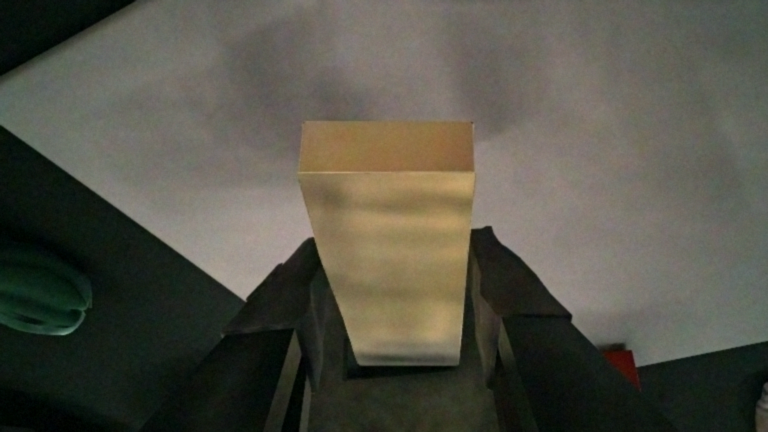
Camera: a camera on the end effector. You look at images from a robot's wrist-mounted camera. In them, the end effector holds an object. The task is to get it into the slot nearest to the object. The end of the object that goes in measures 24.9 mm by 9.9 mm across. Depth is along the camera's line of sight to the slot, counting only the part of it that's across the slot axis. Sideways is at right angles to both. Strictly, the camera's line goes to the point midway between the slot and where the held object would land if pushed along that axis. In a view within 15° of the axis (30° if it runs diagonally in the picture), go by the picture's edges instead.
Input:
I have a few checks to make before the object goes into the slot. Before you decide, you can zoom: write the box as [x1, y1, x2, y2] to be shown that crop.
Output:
[100, 10, 510, 420]
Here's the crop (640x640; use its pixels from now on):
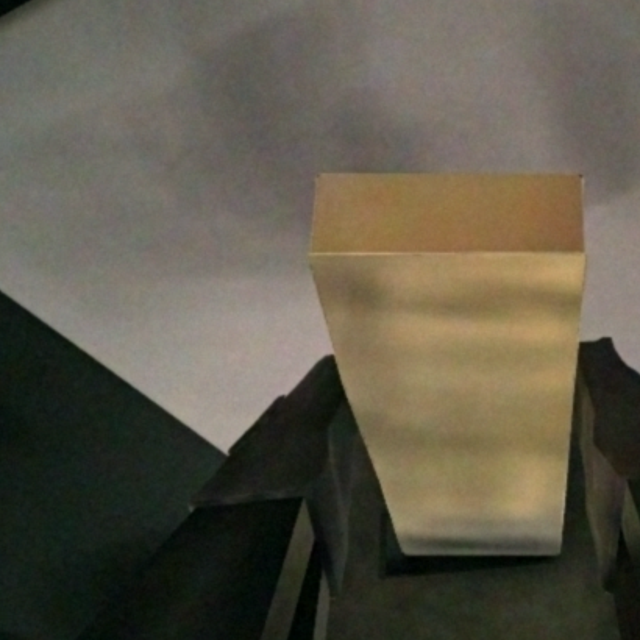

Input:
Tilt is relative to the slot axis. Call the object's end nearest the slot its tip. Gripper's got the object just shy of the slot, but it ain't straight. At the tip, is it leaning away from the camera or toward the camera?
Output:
Away

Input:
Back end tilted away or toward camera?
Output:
toward

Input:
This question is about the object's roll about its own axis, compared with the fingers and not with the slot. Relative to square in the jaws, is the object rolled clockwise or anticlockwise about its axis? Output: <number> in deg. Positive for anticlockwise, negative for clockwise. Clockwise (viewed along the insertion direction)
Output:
-2

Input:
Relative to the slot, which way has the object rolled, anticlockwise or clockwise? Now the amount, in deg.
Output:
2° clockwise

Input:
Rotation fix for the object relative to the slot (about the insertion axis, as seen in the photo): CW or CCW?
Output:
CCW

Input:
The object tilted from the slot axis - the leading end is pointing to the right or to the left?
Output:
left

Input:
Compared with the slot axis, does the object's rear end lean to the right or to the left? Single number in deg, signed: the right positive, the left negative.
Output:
7

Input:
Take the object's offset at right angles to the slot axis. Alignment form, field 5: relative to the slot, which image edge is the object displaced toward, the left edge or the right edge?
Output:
Right edge

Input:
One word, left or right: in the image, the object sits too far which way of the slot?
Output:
right
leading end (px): [481, 525]
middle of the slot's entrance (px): [464, 536]
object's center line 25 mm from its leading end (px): [474, 455]
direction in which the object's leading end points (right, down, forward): [0.07, 0.54, 0.84]
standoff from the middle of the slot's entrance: 2.8 mm
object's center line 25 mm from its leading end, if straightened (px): [446, 445]
